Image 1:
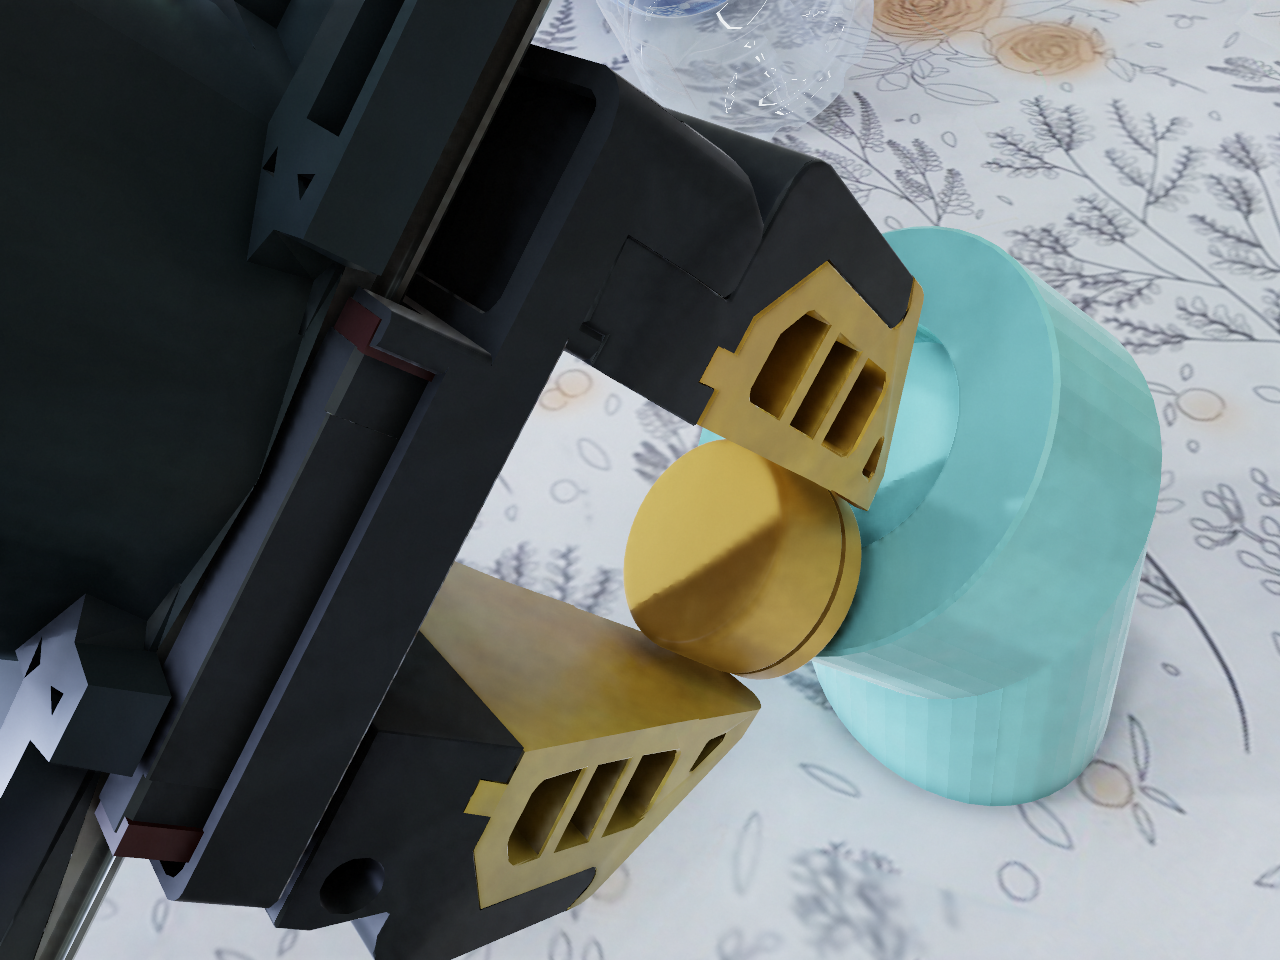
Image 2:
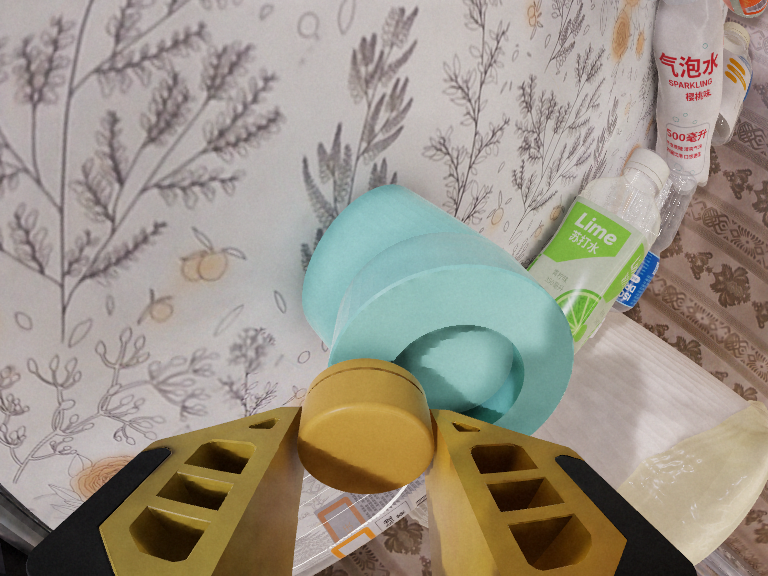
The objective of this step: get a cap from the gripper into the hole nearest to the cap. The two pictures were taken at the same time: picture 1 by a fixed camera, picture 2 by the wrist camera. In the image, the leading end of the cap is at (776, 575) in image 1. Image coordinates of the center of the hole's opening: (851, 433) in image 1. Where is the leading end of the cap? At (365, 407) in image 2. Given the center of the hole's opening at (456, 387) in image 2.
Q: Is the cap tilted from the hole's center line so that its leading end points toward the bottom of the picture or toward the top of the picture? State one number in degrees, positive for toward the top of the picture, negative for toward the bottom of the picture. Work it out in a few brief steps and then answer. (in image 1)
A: Leading end at (776, 575)
10 mm back along its center line: (728, 554)
If it were straight, that would be at (727, 555)
The difference has a component of 1.4 px toward the top of the picture
At about 7.41 px/mm, that's 1.4 / 7.41 = 0.2 mm
Its tail end leans asin(0.2 / 10) = 1° that way, so its leading end points toward the bottom of the picture
So: -1
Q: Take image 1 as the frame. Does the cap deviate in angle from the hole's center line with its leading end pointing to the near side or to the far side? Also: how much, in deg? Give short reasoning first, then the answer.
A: Leading end at (776, 575)
10 mm back along its center line: (728, 554)
If it were straight, that would be at (727, 555)
The difference has a component of 0.5 px to the near side
At about 5.07 px/mm, that's 0.5 / 5.07 = 0.1 mm
Its tail end leans asin(0.1 / 10) = 1° that way, so its leading end points to the far side
So: far side, 1°
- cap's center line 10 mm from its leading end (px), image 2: (365, 436)
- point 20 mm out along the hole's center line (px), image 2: (472, 444)
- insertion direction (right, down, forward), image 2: [-0.02, -0.39, 0.92]
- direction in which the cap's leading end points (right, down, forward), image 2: [-0.04, -0.40, 0.92]
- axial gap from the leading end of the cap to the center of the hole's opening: 3.1 mm
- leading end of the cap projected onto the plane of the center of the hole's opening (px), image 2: (365, 399)
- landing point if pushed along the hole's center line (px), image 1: (790, 581)
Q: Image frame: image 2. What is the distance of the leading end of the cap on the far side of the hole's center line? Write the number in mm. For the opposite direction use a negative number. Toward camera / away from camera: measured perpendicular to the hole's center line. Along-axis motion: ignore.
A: 0.2
